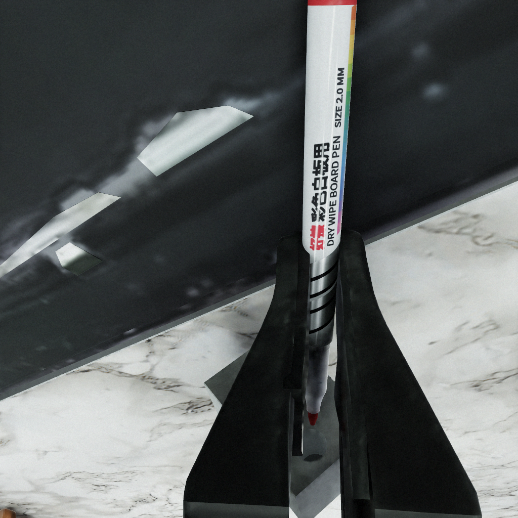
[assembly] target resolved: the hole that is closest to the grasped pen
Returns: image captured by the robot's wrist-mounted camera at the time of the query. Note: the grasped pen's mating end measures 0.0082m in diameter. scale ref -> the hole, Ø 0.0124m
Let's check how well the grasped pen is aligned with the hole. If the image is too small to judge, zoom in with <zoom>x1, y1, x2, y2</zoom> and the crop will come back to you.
<zoom>240, 360, 380, 500</zoom>
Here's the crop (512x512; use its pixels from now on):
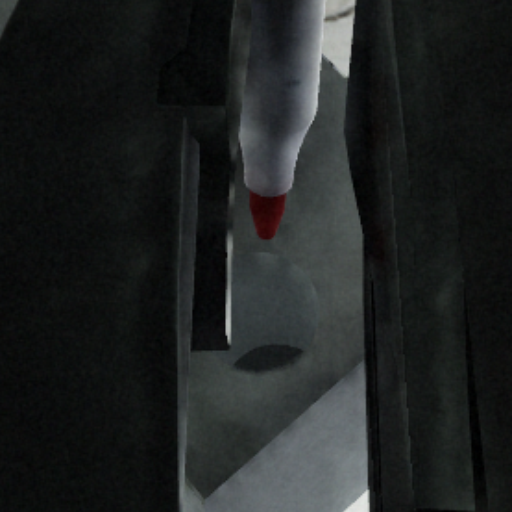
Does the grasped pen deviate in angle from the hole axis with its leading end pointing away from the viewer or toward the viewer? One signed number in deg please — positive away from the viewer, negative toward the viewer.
-17
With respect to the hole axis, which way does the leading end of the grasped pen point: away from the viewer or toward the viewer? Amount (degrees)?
toward, 17°
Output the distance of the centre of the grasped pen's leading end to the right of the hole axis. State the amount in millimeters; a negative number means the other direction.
2.3
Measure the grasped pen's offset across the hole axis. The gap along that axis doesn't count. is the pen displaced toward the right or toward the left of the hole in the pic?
toward the right
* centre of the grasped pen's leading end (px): (265, 236)
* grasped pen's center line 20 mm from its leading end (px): (273, 69)
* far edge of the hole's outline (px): (245, 253)
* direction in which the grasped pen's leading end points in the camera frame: [0.01, 0.89, 0.45]
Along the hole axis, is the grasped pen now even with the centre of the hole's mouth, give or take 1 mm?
no
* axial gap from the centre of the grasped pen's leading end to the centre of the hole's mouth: 15.4 mm
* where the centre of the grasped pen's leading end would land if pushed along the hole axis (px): (280, 309)
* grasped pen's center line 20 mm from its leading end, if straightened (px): (244, 127)
